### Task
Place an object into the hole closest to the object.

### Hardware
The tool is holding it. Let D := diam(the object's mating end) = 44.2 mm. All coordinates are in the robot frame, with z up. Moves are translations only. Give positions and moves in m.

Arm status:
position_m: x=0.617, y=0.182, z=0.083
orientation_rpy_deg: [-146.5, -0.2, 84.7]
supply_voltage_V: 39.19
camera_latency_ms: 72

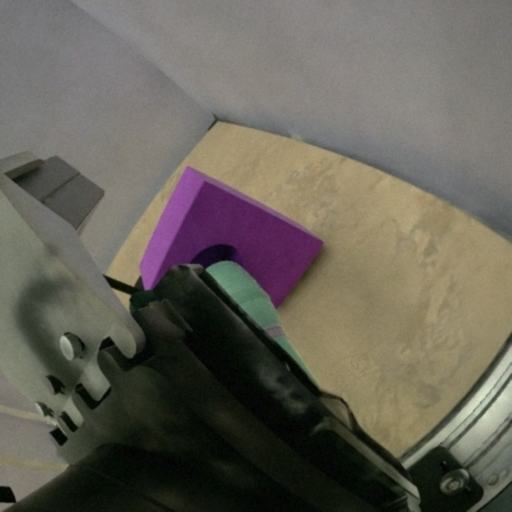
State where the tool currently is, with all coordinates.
x=0.617, y=0.182, z=0.083
